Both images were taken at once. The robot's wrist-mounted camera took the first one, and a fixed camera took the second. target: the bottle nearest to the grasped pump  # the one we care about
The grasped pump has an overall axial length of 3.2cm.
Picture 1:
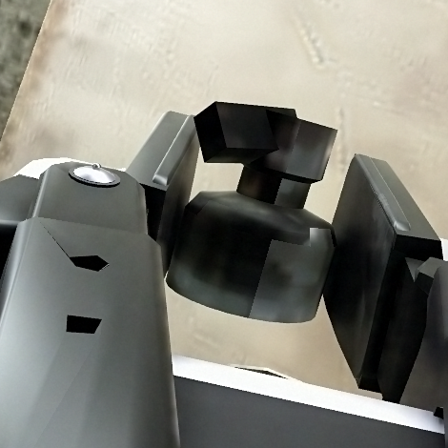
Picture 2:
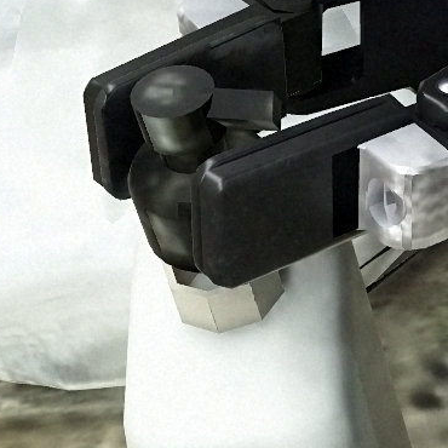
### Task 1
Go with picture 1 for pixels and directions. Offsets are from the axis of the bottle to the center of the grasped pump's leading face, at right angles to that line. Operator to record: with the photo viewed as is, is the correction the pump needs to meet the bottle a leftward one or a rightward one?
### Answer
Rightward
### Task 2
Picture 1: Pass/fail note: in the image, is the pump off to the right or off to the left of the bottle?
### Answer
Off to the left
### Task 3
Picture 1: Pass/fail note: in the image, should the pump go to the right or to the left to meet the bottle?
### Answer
To the right
